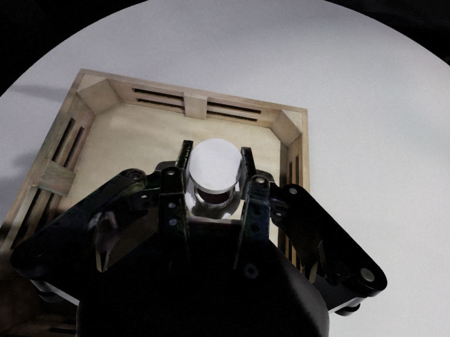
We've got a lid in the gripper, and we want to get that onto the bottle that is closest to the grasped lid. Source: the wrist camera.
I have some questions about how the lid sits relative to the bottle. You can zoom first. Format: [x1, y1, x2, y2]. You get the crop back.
[160, 120, 270, 230]
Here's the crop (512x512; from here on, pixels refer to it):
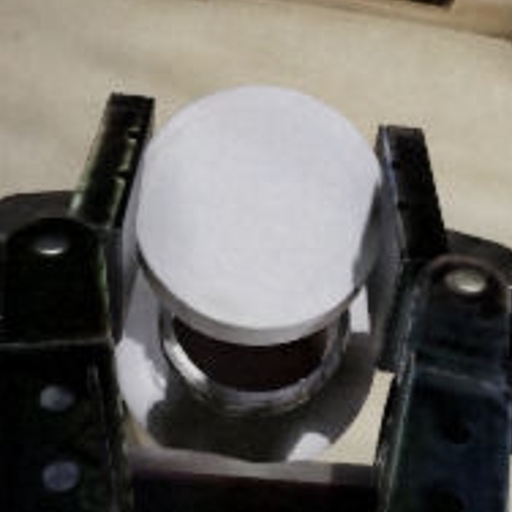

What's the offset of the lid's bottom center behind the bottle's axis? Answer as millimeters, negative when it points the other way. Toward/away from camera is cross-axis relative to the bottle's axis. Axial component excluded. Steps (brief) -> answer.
Bottom at (257, 224), bottle at (257, 307)
Gap along the axis ≈ 23.1 mm
Pushed straight on, it lands at (248, 266)
Its miss has a component of 37.8 px away from the viewer
Scale that way ≈ 5.19 px/mm
Offset = 37.8 / 5.19 = 7.3 mm
So: 7.3

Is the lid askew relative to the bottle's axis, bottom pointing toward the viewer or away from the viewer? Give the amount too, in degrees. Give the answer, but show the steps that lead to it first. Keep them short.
Bottom at (257, 224)
10 mm back along its center line: (261, 203)
If it were straight, that would be at (261, 201)
The difference has a component of 1.8 px toward the viewer
At about 6.06 px/mm, that's 1.8 / 6.06 = 0.3 mm
Its upper end leans asin(0.3 / 10) = 2° that way, so its bottom points away from the viewer
So: Away, 2°
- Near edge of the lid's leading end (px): (229, 342)
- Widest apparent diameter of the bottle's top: 191 px
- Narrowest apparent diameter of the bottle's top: 181 px
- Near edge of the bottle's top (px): (236, 400)
